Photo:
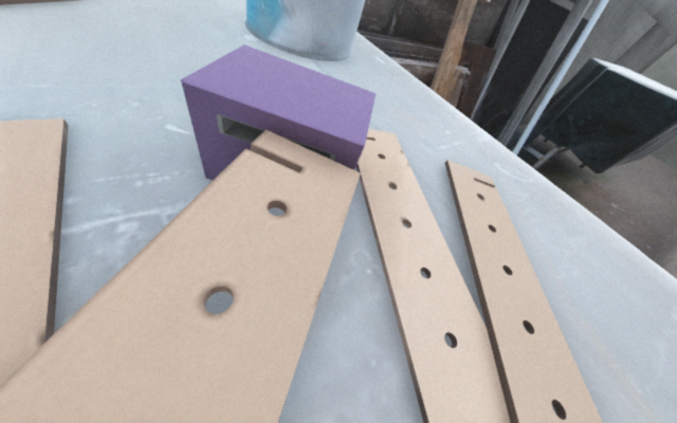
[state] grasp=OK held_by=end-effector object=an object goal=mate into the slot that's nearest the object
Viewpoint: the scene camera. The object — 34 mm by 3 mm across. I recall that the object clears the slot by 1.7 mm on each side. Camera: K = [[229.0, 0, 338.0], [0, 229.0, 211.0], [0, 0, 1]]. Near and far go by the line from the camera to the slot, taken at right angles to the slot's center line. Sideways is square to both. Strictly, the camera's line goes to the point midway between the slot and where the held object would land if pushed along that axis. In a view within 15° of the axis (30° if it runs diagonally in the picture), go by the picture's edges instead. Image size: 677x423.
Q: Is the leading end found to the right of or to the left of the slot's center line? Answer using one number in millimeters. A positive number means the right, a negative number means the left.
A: 11.9
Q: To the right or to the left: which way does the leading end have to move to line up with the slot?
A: Left
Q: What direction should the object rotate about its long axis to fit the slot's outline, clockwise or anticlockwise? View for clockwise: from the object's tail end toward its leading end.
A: Anticlockwise
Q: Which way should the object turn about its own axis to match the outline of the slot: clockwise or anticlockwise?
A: Anticlockwise
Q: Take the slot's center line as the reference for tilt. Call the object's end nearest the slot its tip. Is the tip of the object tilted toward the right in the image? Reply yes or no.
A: yes
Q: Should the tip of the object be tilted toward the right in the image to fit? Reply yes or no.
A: no
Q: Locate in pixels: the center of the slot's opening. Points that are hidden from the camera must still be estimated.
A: (276, 143)
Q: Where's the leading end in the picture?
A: (312, 155)
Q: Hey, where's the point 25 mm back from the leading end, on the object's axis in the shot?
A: (280, 205)
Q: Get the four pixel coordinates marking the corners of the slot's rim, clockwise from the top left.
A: (221, 116), (331, 154), (327, 168), (223, 133)
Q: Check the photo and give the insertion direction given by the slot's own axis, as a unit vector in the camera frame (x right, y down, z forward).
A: [0.19, -0.73, 0.65]
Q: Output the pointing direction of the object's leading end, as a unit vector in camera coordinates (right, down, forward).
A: [0.26, -0.69, 0.67]
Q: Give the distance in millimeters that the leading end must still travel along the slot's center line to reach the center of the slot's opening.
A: 1.4 mm
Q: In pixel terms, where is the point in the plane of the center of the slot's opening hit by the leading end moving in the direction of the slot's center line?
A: (313, 152)
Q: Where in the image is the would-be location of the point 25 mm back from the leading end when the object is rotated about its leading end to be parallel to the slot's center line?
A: (287, 209)
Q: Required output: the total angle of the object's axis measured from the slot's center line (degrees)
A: 4
